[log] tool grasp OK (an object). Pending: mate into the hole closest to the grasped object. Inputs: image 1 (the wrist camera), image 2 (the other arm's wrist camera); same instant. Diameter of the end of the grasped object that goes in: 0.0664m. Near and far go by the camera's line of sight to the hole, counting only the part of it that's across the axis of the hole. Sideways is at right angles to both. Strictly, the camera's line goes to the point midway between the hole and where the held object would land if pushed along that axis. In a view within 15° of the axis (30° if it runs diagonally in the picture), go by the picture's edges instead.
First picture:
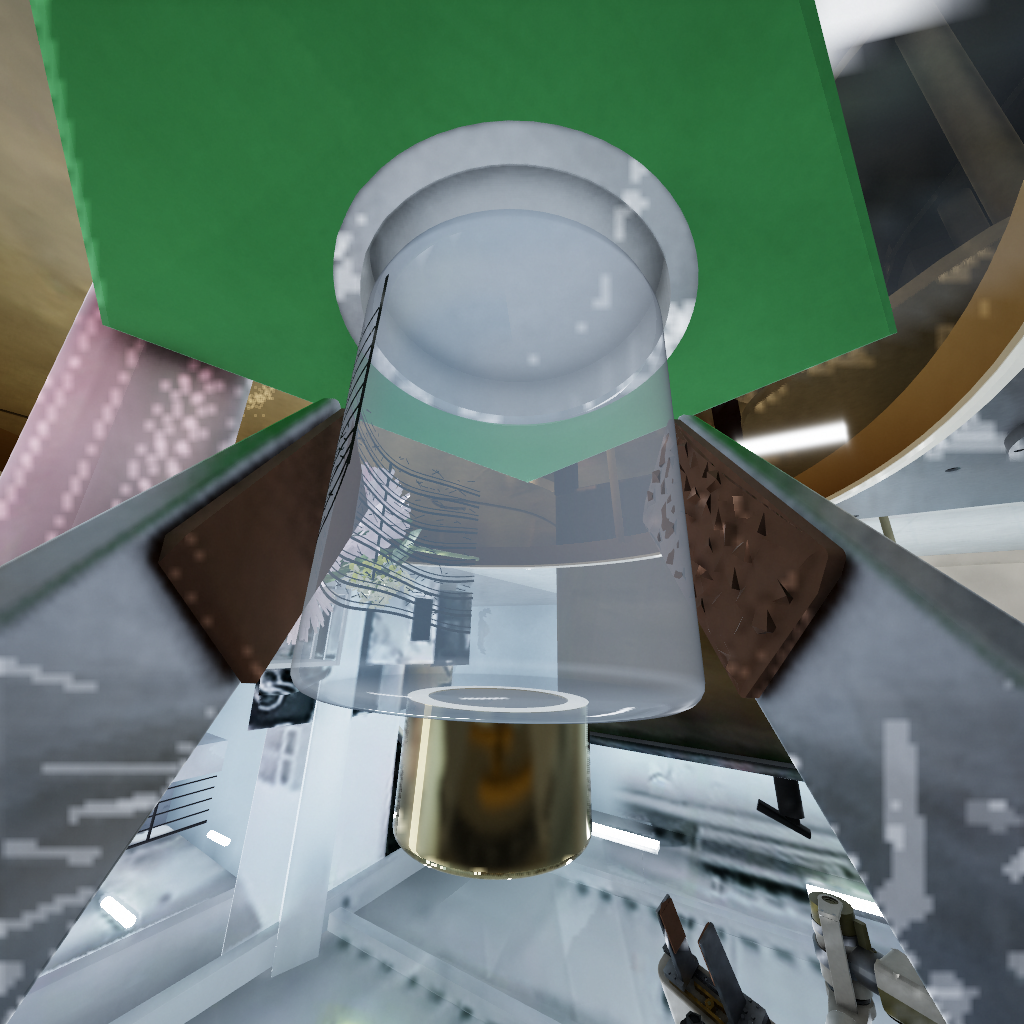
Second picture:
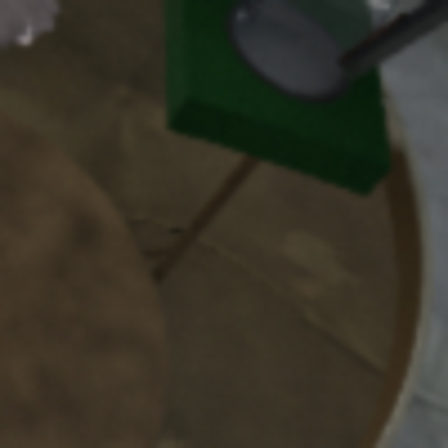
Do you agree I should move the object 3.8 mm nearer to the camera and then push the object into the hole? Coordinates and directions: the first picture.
Yes. It's already straight, so go ahead.
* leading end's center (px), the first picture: (513, 350)
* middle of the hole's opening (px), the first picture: (514, 335)
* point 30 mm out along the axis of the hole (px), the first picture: (510, 451)
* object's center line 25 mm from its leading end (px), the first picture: (509, 442)
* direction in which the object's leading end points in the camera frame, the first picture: [0.04, -0.94, 0.33]
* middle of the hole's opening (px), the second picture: (290, 48)
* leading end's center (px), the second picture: (286, 49)
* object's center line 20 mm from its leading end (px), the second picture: (300, 27)
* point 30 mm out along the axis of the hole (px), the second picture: (311, 17)
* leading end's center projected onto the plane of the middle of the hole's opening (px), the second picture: (285, 49)
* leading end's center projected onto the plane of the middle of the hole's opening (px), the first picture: (514, 347)

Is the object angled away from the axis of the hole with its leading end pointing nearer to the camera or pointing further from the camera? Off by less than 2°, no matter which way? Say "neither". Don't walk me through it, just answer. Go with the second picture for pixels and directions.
neither
